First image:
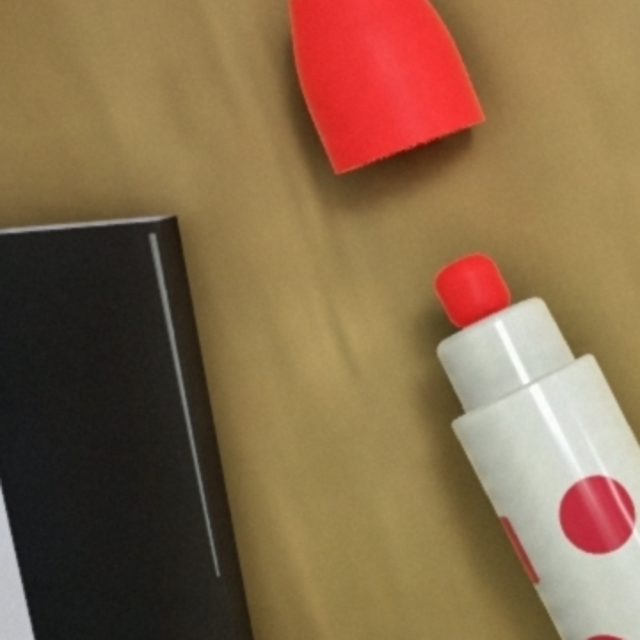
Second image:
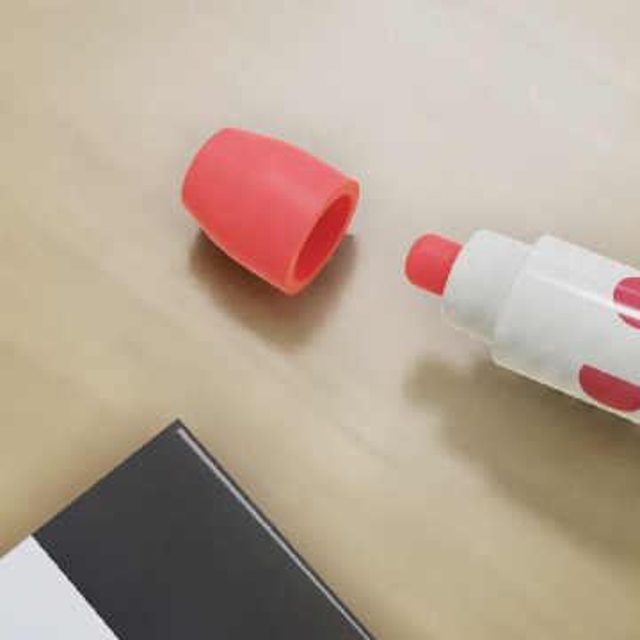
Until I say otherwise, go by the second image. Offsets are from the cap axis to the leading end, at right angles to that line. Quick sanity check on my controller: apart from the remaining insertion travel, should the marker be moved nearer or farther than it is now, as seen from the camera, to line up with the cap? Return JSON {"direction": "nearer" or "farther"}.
{"direction": "farther"}

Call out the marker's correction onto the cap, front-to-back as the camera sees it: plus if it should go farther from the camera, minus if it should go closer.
+7.5 mm

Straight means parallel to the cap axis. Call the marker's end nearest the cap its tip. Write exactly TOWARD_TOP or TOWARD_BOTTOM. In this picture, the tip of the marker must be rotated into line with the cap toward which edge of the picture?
TOWARD_TOP

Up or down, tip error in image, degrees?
Down 9°

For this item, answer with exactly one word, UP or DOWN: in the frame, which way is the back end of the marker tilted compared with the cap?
UP

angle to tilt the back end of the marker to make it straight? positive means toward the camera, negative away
-6°

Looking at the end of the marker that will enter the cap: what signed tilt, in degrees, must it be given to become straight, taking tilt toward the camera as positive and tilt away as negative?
6°

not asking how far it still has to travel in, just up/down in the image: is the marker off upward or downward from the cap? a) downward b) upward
b

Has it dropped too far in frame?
No

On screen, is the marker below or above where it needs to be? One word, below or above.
above
